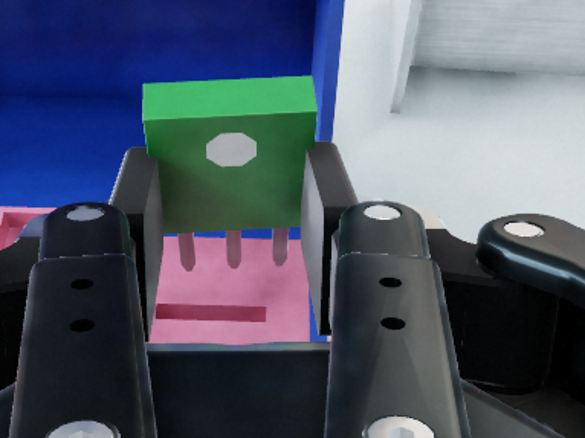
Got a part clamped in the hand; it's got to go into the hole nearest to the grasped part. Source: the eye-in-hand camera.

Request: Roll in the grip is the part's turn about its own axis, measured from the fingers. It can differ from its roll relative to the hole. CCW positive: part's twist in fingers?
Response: +2.5°
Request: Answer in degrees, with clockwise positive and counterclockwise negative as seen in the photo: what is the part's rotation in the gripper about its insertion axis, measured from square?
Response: -2.5°
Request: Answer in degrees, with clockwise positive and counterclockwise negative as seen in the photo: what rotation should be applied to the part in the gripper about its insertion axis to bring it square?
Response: +2.5°
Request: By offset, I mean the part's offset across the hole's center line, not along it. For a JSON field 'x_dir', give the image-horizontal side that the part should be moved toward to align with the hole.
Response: left
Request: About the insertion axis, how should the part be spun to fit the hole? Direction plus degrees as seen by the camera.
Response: CW 5.6°
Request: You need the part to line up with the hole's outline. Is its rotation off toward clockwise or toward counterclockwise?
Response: It's off toward counterclockwise.
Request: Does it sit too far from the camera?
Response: Yes.
